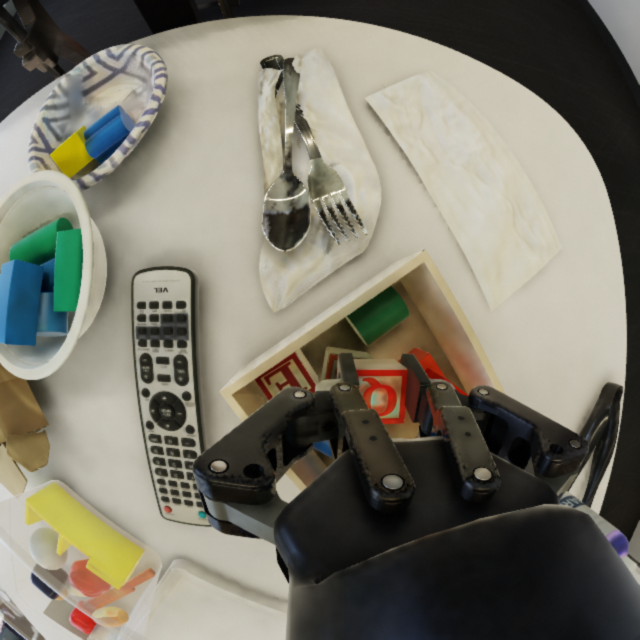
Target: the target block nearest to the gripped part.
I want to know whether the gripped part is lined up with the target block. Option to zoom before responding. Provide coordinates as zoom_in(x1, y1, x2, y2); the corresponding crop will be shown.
zoom_in(290, 310, 430, 450)
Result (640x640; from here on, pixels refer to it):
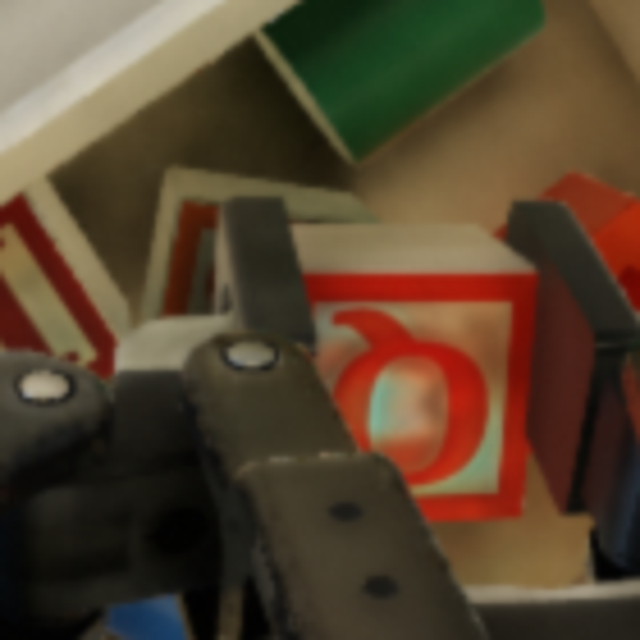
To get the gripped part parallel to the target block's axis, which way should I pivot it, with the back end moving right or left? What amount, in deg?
1° right
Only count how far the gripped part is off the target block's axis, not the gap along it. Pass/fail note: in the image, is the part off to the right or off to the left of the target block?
Off to the right
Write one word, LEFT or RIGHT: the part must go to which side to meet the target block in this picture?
LEFT
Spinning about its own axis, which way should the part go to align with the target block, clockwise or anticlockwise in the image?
It should go clockwise.
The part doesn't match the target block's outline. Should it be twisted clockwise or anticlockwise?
clockwise
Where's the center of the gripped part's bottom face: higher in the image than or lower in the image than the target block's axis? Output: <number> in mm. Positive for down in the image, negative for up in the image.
+1
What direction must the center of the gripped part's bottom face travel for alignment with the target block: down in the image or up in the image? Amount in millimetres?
1 mm up
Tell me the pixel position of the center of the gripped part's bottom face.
[363, 335]
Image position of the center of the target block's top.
[269, 321]
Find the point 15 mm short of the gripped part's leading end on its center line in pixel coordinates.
[384, 366]
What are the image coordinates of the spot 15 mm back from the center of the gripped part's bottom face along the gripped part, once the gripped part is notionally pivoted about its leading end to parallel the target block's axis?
[387, 367]
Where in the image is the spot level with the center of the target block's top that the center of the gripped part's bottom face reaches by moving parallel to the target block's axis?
[354, 323]
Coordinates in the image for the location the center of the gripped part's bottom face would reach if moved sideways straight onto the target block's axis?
[275, 332]
